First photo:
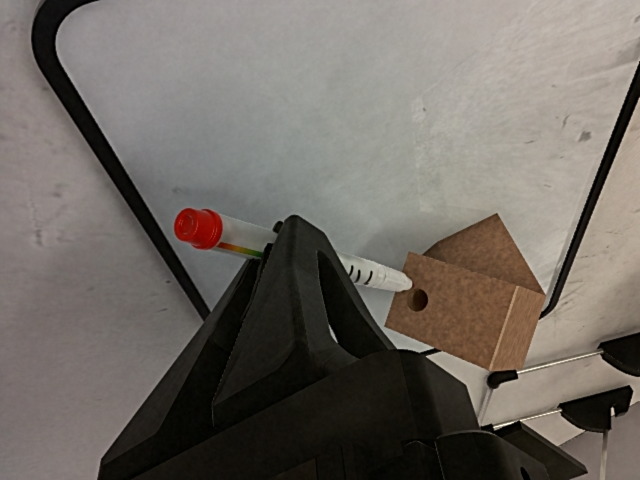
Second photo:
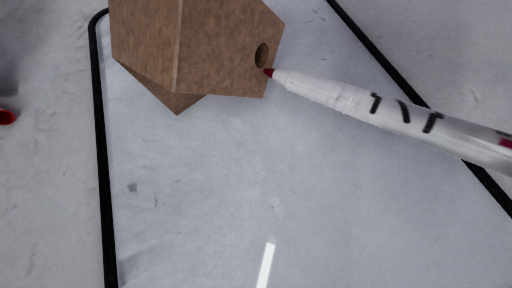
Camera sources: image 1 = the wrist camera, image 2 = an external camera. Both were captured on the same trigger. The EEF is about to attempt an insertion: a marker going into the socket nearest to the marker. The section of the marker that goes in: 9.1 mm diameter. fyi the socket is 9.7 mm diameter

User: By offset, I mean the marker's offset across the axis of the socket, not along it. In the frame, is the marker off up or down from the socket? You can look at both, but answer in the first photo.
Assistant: up
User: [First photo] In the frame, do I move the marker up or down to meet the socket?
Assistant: down
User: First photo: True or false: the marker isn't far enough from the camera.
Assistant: False
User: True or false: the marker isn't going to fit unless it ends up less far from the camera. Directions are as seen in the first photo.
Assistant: True
